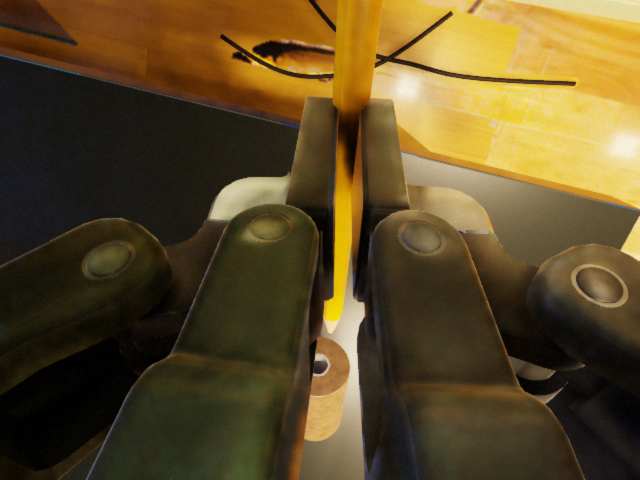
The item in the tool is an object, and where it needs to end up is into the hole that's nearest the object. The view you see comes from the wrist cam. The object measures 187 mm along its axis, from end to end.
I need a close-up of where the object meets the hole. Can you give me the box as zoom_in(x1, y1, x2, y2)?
zoom_in(250, 250, 380, 380)
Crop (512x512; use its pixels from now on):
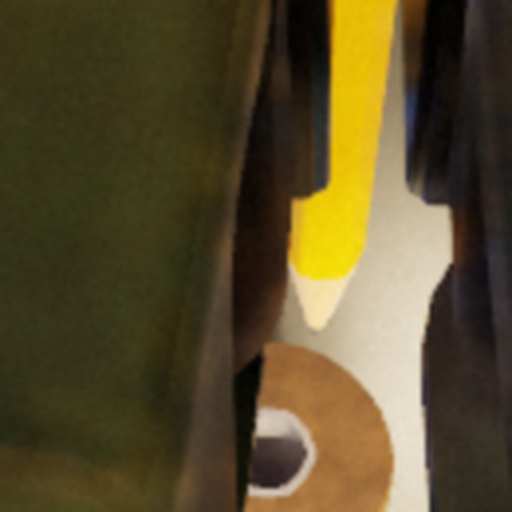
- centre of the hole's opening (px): (266, 451)
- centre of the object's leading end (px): (314, 333)
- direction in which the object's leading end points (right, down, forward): [-0.02, 0.65, 0.76]
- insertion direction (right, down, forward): [-0.03, 0.71, 0.70]
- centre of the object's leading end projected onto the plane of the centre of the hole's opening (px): (310, 381)
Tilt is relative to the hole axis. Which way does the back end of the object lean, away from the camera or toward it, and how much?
Toward the camera, 5 degrees.
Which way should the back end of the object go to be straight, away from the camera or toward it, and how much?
Away from the camera, 5 degrees.
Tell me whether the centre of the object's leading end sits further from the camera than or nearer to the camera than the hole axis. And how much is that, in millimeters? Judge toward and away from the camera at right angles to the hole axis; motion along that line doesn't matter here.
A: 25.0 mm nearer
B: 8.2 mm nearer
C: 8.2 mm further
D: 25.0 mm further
C
